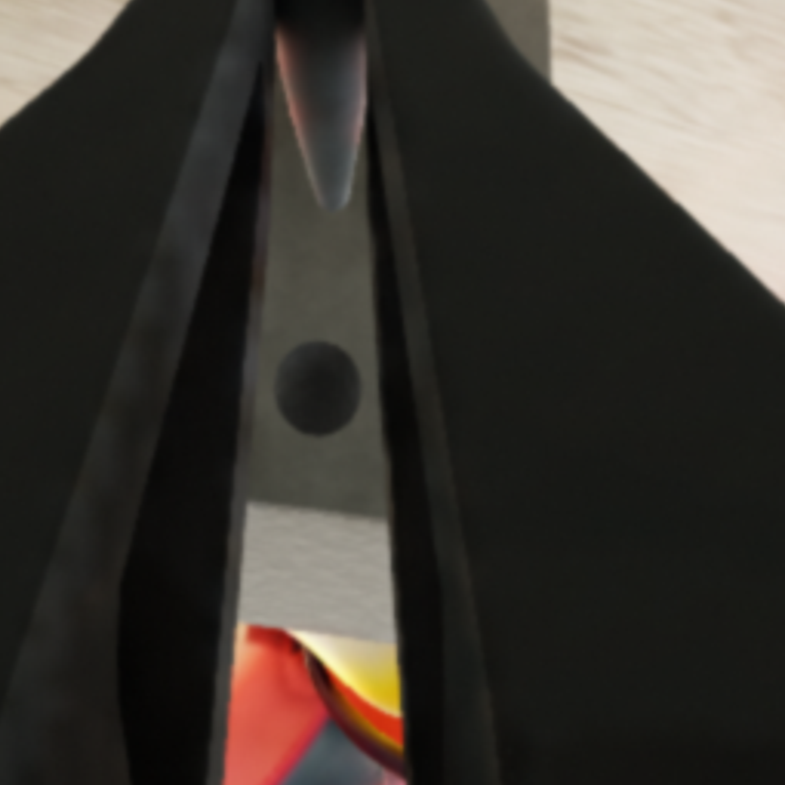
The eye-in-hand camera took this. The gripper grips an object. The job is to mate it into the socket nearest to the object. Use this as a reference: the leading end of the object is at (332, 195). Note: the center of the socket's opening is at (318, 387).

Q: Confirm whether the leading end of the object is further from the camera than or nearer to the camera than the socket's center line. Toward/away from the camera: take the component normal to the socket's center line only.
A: further

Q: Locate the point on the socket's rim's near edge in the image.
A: (314, 436)

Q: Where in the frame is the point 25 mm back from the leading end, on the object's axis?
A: (323, 32)

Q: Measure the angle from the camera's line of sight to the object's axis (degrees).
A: 29°

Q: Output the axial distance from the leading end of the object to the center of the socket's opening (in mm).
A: 29.4 mm

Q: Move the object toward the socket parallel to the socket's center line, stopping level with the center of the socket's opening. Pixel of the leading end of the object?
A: (321, 346)

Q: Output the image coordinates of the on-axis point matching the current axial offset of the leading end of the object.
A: (328, 237)

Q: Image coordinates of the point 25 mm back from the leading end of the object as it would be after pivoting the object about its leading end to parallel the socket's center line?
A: (344, 32)

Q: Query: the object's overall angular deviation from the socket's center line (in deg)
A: 4°
